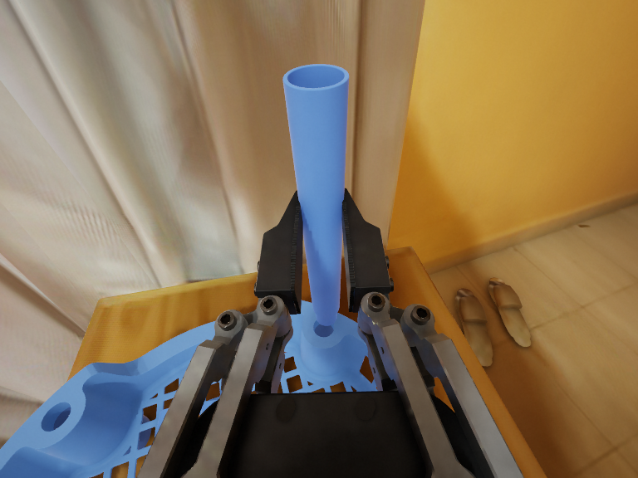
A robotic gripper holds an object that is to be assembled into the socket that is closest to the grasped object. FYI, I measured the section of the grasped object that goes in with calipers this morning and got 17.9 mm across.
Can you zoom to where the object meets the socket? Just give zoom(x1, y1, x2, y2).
zoom(260, 260, 360, 360)
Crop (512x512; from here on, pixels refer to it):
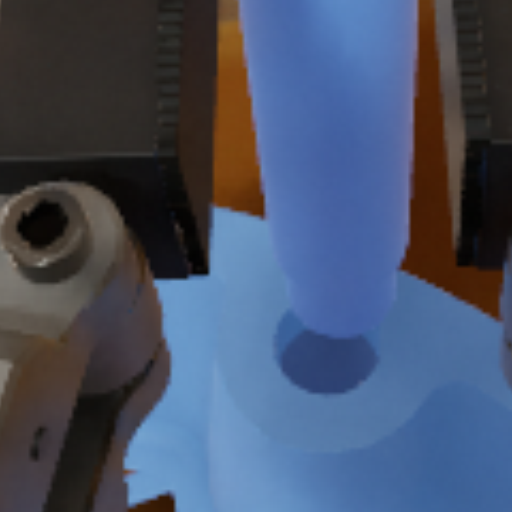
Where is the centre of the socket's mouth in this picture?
(327, 342)
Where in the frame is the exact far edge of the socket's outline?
(325, 293)
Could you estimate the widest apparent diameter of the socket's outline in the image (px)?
107
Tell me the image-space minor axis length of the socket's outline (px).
100
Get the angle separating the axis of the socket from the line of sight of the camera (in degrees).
25.5
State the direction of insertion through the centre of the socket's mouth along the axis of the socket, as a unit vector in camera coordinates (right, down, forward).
[0.04, 0.69, 0.73]
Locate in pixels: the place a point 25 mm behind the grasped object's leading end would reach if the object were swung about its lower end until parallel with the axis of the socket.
(338, 207)
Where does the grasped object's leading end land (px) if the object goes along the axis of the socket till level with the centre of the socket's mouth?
(343, 345)
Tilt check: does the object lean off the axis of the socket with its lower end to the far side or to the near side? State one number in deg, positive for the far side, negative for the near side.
4.0
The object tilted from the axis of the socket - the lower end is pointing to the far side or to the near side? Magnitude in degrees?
4.0° to the far side
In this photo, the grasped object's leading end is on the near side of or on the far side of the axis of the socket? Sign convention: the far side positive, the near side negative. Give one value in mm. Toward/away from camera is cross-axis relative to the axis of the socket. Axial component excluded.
-1
